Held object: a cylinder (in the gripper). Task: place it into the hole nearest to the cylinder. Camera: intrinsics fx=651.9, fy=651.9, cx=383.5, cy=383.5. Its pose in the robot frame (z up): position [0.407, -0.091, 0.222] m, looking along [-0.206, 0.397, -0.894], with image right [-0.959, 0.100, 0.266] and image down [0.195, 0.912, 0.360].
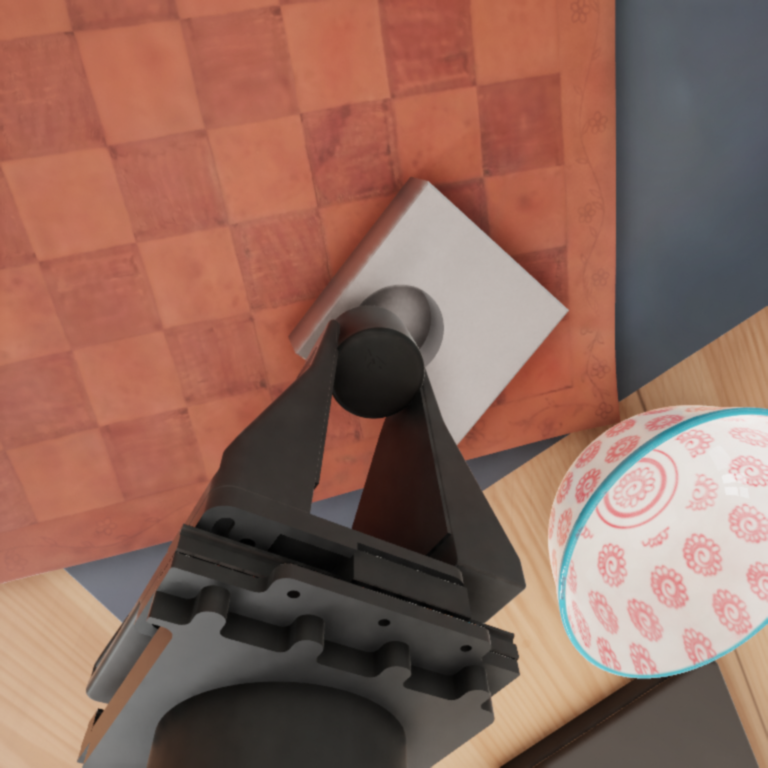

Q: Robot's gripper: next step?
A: Swing the cylinder's rear end 7° to the right and 2° toward the top of the picture, pivoting on its leading end. Shift the cylinder 11.7 mm to the right and 2.4 mm toward the top of the picture. Then guide it straight in.
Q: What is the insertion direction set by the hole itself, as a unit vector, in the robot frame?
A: [0.00, 0.00, -1.00]
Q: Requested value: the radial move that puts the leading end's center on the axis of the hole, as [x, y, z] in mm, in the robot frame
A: [-11.8, -1.2, 0.0]
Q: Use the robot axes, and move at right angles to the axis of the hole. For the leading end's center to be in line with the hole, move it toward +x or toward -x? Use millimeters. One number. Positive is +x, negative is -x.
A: -11.8
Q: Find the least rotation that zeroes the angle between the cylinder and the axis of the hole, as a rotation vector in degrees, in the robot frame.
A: [1, -7, 0]
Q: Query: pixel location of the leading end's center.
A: (366,347)
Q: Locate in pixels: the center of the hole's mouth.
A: (397,333)
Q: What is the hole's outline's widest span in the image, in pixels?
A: 99
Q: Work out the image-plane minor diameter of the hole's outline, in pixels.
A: 90
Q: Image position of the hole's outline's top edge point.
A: (397,284)
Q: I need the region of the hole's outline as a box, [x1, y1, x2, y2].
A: [349, 284, 443, 380]
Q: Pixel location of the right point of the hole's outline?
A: (443,329)
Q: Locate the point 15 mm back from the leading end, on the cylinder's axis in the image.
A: (373,364)
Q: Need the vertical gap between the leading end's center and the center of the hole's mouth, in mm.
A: 4.5
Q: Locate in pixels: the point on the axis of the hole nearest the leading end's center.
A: (401,337)
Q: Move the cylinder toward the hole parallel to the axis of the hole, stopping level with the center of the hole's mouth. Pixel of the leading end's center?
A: (363,343)
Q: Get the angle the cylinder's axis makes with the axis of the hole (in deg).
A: 7
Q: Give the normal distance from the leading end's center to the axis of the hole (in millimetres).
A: 11.9
